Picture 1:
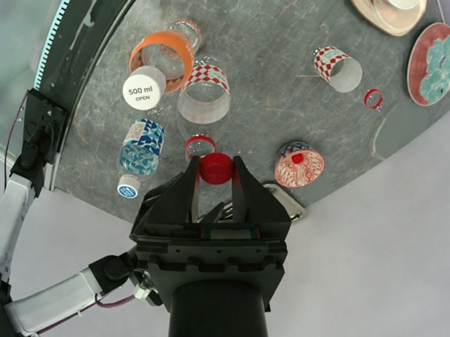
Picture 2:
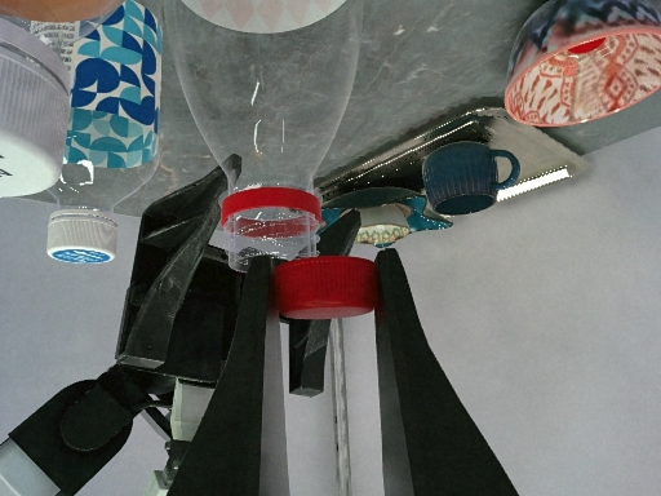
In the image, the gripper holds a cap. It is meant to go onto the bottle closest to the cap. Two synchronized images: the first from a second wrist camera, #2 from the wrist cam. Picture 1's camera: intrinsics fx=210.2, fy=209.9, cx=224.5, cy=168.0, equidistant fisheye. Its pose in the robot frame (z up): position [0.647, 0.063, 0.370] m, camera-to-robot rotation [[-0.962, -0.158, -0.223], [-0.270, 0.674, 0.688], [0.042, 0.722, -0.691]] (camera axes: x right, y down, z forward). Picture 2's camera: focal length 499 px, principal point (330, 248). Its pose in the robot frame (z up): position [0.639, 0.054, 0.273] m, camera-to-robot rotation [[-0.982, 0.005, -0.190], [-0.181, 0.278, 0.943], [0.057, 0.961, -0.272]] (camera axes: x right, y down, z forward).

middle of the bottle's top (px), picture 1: (199, 160)
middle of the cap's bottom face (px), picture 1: (216, 164)
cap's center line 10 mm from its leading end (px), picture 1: (216, 173)
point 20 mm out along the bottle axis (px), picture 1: (198, 177)
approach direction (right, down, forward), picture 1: [-0.04, -0.72, 0.69]
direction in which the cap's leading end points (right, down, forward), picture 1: [-0.03, -0.72, 0.69]
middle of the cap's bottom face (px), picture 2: (325, 268)
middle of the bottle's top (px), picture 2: (273, 264)
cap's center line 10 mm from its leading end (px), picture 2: (327, 303)
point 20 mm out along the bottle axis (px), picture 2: (275, 337)
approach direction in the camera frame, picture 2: [-0.06, -0.96, 0.27]
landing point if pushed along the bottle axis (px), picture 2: (325, 264)
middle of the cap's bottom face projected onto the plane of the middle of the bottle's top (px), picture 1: (216, 163)

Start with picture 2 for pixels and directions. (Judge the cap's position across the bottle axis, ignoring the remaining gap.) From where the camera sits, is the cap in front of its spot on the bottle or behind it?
behind

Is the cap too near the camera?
No

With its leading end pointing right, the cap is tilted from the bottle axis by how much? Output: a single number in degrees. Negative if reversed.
1

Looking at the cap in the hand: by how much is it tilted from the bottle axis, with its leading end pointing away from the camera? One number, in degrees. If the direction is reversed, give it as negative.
0

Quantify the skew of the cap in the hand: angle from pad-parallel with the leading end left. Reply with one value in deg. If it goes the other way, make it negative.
0
